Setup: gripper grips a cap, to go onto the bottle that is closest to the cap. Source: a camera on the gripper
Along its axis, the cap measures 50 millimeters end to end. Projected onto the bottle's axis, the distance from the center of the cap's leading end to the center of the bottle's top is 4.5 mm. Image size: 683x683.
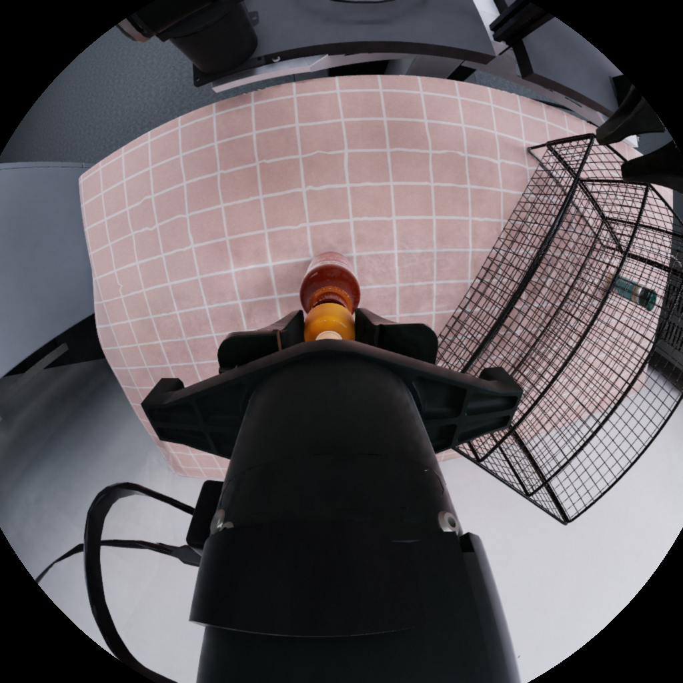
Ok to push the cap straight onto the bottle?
Not yet. Swing the cap's back end 3.3° closer to the camera, pivoting on its leading end. Move the cap 4.5 mm closer to the camera. Then slide it straight on.

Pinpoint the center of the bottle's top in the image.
[329, 317]

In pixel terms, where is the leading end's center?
[329, 326]

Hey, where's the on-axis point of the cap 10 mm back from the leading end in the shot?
[329, 333]

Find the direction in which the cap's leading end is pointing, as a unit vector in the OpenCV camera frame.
[-0.05, -0.49, 0.87]

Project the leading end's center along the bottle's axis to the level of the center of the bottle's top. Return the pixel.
[329, 323]

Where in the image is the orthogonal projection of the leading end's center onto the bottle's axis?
[329, 319]

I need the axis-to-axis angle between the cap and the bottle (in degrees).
3.6
